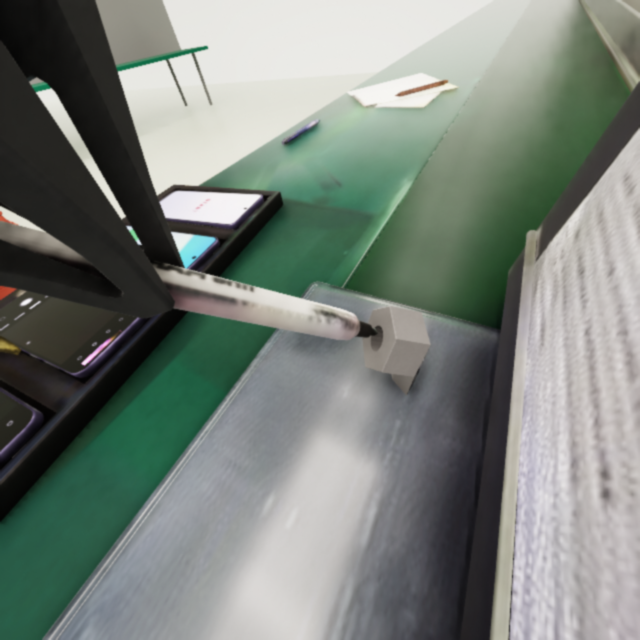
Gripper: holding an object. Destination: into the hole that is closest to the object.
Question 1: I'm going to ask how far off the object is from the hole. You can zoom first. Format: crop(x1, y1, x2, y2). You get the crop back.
crop(300, 280, 400, 380)
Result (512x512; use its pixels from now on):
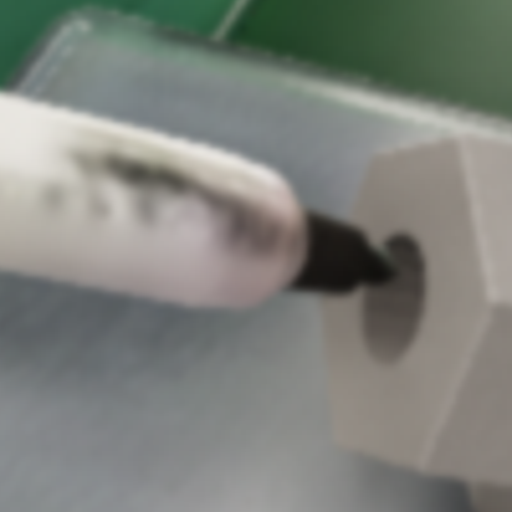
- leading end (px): (392, 270)
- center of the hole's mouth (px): (392, 298)
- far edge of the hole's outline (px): (363, 293)
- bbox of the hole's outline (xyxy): [361, 233, 426, 366]
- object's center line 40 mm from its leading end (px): (78, 199)
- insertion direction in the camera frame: [0.96, 0.17, 0.22]
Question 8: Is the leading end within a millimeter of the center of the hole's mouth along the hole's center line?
yes
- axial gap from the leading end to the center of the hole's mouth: 0.6 mm
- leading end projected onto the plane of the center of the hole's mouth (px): (397, 271)
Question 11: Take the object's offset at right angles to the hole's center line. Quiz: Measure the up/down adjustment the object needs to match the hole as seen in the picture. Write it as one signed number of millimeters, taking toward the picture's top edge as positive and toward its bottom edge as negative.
-3.1 mm
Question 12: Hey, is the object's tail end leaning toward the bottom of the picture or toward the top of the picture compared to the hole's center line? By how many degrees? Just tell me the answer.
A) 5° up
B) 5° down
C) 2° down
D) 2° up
D
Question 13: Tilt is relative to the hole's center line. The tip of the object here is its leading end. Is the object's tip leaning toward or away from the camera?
It's leaning away from the camera.
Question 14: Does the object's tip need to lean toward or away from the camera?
It needs to lean toward the camera.
